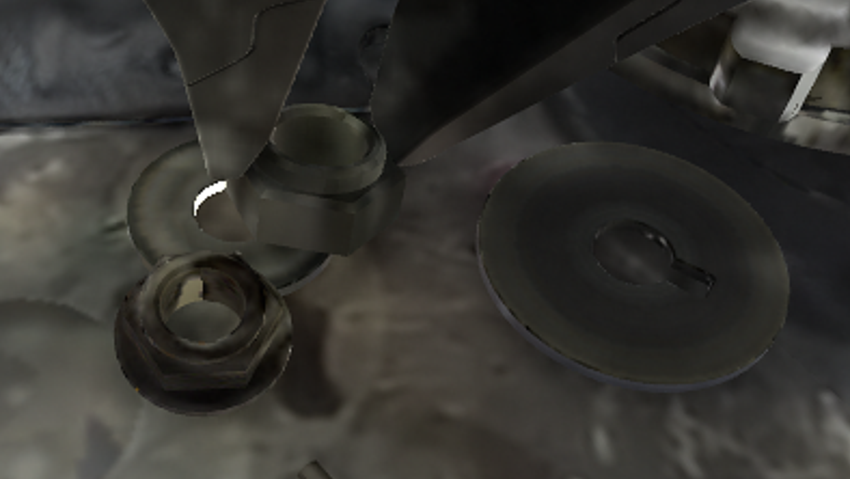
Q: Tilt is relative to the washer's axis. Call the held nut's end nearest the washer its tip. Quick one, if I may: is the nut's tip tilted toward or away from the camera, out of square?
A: Toward

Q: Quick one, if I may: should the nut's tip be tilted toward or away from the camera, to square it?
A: Away

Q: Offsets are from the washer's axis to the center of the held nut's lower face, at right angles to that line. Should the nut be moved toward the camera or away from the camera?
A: away from the camera

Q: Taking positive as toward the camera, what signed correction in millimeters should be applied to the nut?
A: -3 mm

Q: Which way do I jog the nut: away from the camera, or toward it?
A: away

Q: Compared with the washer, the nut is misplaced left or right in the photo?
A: Right

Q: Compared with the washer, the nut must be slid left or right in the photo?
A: Left

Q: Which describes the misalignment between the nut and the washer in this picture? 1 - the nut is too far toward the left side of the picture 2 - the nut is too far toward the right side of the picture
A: 2

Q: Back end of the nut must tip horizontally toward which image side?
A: Left

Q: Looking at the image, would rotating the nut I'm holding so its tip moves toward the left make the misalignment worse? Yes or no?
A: Yes
